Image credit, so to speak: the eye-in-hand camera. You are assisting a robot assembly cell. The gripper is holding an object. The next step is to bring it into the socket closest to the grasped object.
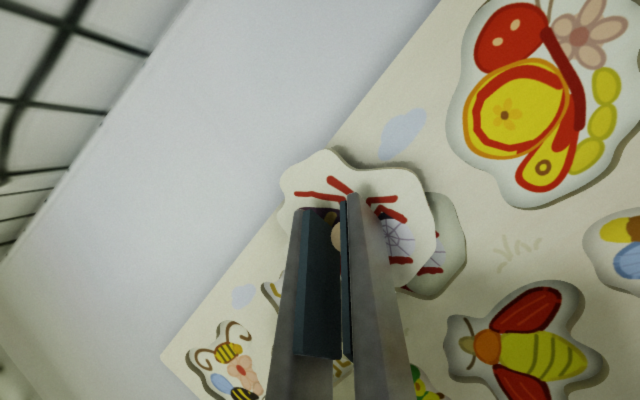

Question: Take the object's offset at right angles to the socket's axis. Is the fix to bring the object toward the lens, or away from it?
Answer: Away from the lens, 6.3 mm.
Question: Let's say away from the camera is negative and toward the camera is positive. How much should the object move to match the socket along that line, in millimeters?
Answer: -6.3 mm
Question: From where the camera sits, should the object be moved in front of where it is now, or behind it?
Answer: behind
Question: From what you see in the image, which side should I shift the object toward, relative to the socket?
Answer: The right
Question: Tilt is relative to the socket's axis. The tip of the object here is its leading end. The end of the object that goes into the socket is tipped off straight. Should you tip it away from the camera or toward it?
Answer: away
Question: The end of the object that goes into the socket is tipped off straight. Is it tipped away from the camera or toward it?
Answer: toward
